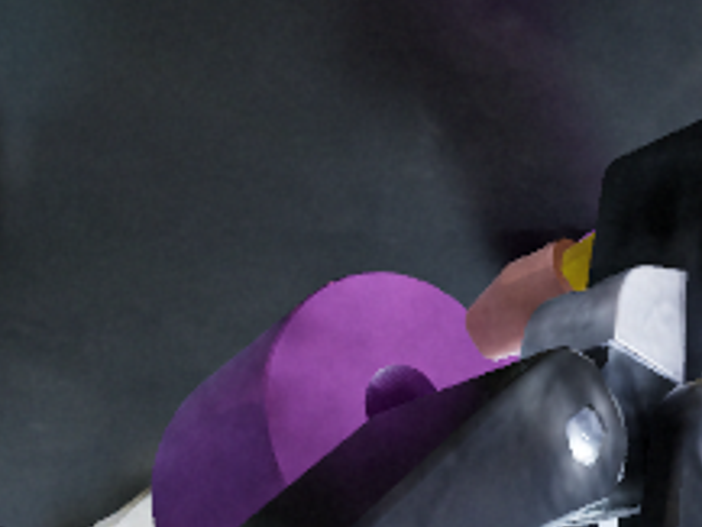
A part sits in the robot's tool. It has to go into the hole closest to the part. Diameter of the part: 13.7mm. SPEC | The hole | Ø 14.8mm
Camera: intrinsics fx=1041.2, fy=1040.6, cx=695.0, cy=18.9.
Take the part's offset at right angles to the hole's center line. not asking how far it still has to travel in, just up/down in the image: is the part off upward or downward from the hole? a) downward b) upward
b

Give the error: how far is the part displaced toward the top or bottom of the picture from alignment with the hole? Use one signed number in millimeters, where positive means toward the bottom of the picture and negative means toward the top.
-2.8 mm

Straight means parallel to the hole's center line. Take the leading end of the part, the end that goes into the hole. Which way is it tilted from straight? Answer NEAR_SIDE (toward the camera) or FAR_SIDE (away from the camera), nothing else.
NEAR_SIDE

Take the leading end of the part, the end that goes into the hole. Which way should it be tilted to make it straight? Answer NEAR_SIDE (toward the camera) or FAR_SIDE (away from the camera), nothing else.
FAR_SIDE
